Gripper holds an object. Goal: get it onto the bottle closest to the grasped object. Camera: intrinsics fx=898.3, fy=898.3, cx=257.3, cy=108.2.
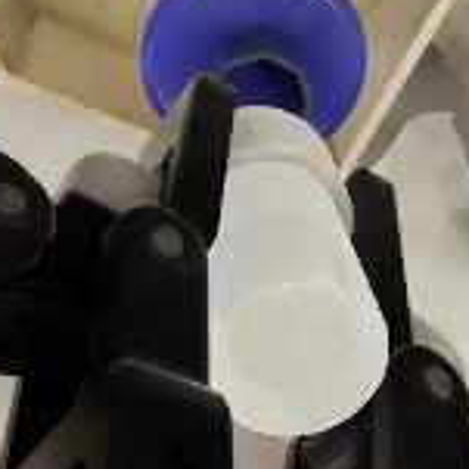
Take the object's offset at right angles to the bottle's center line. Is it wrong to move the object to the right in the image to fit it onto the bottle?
No

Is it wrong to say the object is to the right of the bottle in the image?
Yes

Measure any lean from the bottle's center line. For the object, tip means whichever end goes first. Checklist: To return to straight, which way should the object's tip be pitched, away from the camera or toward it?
The tip should be pitched 5° toward the camera.

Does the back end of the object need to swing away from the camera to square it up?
Yes

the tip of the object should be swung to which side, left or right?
right

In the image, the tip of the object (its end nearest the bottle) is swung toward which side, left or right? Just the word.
left

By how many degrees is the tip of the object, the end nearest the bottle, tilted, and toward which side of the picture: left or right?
4° to the left
